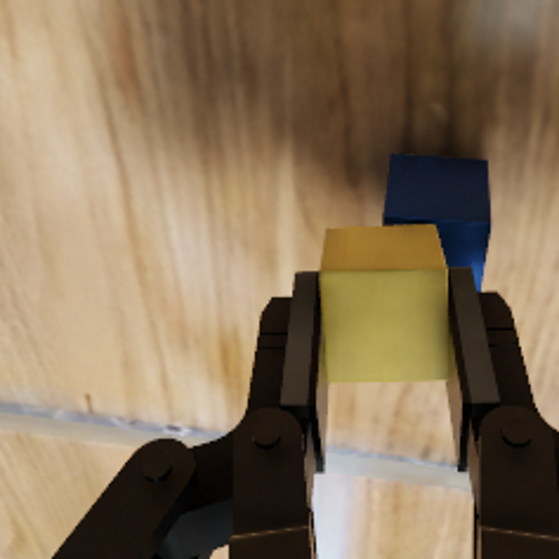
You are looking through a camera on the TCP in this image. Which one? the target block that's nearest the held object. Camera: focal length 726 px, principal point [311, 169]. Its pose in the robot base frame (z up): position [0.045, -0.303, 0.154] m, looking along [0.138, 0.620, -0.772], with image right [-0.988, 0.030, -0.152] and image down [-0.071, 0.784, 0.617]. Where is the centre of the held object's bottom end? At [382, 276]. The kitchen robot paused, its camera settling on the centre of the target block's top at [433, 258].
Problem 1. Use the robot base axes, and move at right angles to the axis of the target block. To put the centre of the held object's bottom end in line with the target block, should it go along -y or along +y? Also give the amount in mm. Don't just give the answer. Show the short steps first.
Move right ≈ 11.9 mm, along [-1.00, 0.00, 0.00]
Move farther from the camera ≈ -0.6 mm, along [0.00, 1.00, 0.00]
y: 11.9 × 0.0 + -0.6 × 1.0 = -0.6 mm
=> -y, 0.6 mm

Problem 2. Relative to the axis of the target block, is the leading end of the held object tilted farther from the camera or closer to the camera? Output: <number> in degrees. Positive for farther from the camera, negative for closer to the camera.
23

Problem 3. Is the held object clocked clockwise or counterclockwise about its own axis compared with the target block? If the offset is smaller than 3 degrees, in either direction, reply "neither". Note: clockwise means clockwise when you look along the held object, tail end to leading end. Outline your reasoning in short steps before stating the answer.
Across its leading end, its midline runs from [328, 277] to [436, 274]
Matched to the target block, that would run from [328, 273] to [436, 278]
So it's rolled about 5° counterclockwise
=> counterclockwise

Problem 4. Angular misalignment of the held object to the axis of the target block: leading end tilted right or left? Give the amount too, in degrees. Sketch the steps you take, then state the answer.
Leading end at [382, 276]
20 mm back along its center line: [384, 314]
If it were straight, that would be at [375, 343]
The difference has a component of 7.9 px right
At about 4.67 px/mm, that's 7.9 / 4.67 = 1.7 mm
Its tail end leans asin(1.7 / 20) = 5° that way, so its leading end points left
=> left, 5 degrees

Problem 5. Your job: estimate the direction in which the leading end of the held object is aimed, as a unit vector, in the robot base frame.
[0.08, 0.39, -0.92]

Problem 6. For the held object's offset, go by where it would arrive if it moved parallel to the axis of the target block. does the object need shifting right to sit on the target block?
yes

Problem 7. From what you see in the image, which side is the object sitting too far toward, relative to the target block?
The left

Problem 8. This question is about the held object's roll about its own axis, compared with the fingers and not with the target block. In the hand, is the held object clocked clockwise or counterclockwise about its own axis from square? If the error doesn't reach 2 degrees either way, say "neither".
neither

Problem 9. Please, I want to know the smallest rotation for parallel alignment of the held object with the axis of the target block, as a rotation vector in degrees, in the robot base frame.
[-23, 5, 0]
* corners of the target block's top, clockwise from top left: [382, 215], [493, 224], [480, 298], [379, 289]
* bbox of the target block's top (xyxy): [379, 215, 493, 298]
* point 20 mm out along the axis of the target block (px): [430, 322]
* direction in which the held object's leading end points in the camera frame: [0.07, -0.27, 0.96]
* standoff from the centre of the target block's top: 6.7 mm
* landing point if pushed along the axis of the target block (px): [384, 256]
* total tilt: 23 degrees
